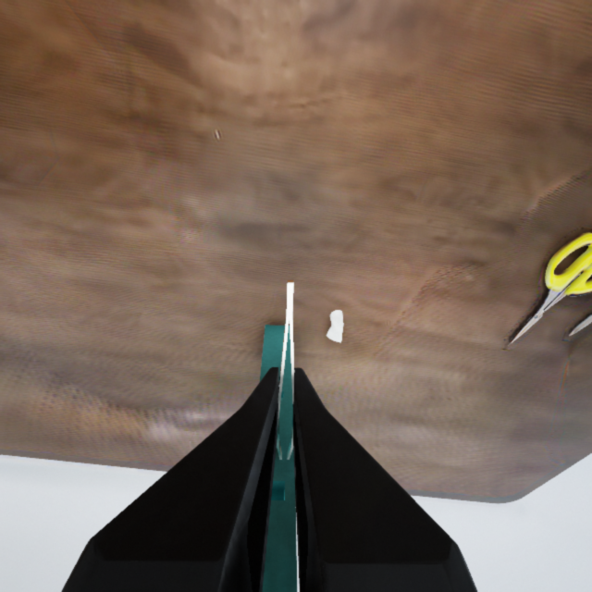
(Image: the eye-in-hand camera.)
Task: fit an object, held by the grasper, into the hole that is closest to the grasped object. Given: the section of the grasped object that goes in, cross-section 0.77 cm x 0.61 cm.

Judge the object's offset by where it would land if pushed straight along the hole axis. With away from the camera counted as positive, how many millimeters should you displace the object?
-1.8 mm

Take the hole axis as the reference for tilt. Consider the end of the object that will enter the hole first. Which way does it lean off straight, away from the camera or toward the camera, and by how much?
Toward the camera, 11°

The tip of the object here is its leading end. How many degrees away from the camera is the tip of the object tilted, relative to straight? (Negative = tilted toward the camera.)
-11°

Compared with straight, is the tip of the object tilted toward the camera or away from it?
The tip is tilted 11° toward the camera.

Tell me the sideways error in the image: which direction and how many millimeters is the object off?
Right, 4.1 mm
